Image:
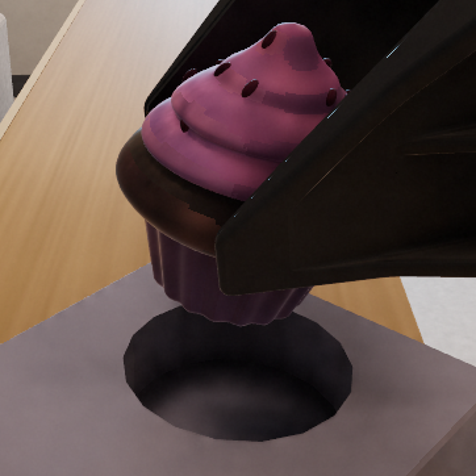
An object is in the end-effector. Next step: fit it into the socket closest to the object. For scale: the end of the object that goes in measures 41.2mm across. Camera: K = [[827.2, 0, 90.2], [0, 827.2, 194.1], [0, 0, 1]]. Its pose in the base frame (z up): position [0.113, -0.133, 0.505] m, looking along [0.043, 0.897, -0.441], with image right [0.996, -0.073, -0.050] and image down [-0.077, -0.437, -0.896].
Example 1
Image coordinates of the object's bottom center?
x=225, y=281

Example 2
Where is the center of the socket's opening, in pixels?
x=235, y=361

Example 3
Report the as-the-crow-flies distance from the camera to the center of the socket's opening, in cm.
17.7 cm

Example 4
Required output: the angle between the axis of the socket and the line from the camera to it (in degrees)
52 degrees

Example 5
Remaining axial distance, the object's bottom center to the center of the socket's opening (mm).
13.0 mm

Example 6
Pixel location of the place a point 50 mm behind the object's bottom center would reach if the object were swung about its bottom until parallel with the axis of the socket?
x=231, y=51

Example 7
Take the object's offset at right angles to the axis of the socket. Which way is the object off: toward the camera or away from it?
Away from the camera, 10.3 mm.

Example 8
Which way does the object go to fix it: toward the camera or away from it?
Toward the camera, 10.3 mm.

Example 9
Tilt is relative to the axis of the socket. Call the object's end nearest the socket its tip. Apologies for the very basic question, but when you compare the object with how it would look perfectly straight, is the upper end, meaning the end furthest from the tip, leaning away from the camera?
No

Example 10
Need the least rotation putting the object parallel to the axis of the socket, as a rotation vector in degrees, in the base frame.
[-5, -9, 0]

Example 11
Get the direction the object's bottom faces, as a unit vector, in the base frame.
[-0.16, 0.08, -0.98]

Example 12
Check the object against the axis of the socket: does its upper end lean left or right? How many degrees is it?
Right, 10 degrees

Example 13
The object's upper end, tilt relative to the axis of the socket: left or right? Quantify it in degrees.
Right, 10 degrees

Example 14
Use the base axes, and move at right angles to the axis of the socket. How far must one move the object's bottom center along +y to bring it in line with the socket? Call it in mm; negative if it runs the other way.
-10.6
